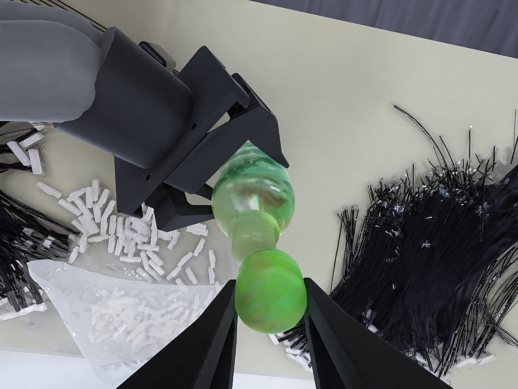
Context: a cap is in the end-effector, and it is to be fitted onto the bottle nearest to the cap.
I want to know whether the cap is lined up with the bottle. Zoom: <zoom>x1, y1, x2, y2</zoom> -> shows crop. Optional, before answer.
<zoom>190, 210, 340, 360</zoom>
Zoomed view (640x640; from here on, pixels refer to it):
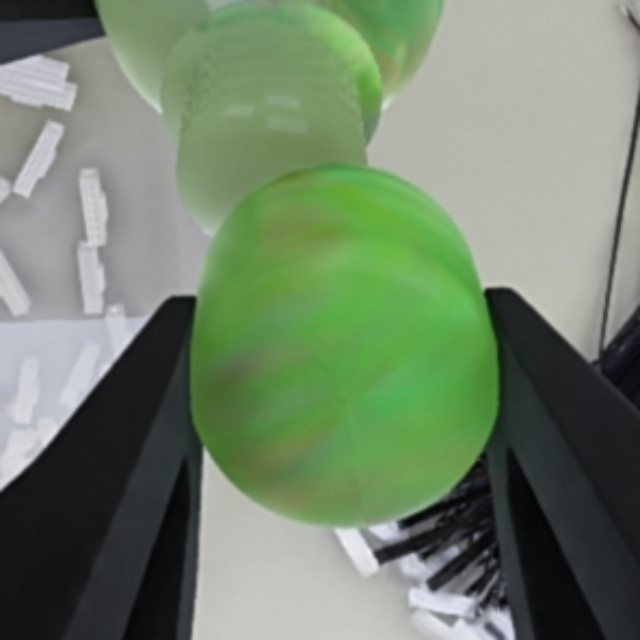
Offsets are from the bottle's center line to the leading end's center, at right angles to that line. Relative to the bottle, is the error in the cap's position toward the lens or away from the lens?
Away from the lens
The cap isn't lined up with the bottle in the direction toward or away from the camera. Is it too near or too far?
Too far
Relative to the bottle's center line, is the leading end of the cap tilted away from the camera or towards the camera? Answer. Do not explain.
away
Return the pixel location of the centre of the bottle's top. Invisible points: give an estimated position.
(272, 175)
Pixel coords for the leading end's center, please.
(337, 290)
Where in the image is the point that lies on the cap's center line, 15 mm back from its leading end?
(342, 368)
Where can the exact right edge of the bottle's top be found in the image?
(369, 172)
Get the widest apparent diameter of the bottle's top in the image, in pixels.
193 px
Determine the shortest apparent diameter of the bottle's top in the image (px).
159 px
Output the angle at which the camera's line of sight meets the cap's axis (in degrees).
28 degrees
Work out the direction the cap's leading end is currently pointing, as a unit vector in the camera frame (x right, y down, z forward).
[0.01, -0.18, 0.98]
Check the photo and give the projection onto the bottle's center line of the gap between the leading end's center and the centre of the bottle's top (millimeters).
20.0 mm
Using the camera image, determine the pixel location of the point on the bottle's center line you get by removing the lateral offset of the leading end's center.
(270, 285)
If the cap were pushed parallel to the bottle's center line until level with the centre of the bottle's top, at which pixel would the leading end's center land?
(330, 179)
